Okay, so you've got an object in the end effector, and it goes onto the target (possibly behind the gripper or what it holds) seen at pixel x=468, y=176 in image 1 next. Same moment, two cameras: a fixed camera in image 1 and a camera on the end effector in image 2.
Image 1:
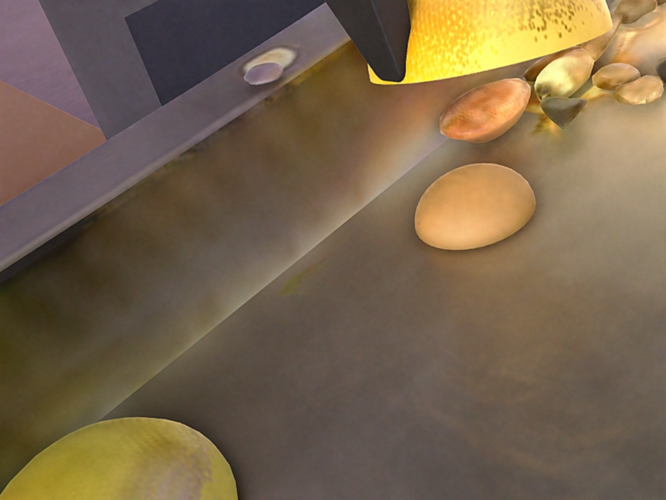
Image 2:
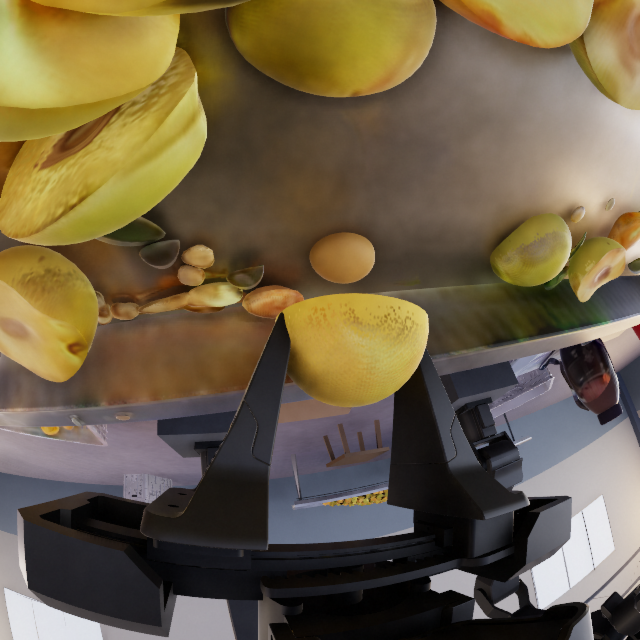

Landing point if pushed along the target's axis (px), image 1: (499, 166)

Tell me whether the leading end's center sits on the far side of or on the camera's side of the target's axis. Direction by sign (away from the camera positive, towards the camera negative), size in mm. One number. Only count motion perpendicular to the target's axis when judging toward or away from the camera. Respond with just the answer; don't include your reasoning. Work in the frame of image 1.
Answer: 2.2
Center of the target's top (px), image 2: (348, 273)

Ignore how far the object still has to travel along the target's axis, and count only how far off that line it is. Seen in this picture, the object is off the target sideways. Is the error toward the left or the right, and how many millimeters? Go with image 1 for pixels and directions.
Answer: Toward the right, 8.2 mm

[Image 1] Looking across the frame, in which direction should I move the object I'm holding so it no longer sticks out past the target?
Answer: To the left.
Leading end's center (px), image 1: (482, 54)
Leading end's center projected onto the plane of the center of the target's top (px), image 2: (334, 267)
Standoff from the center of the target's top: 32.1 mm

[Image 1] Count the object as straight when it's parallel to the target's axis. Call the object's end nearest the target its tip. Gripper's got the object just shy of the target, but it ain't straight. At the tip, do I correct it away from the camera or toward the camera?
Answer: Away

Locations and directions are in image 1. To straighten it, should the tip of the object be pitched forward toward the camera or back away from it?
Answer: The tip should be pitched back away from the camera.
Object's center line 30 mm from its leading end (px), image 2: (349, 406)
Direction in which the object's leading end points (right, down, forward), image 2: [0.06, -0.93, 0.36]
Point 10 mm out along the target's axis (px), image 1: (462, 144)
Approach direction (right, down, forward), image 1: [0.24, 0.77, 0.60]

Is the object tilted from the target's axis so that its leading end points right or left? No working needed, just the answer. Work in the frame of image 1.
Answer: Right
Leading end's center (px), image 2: (352, 327)

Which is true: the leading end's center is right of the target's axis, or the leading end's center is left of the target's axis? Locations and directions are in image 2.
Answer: Left

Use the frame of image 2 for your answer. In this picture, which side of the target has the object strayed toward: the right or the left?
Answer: It has strayed toward the left.
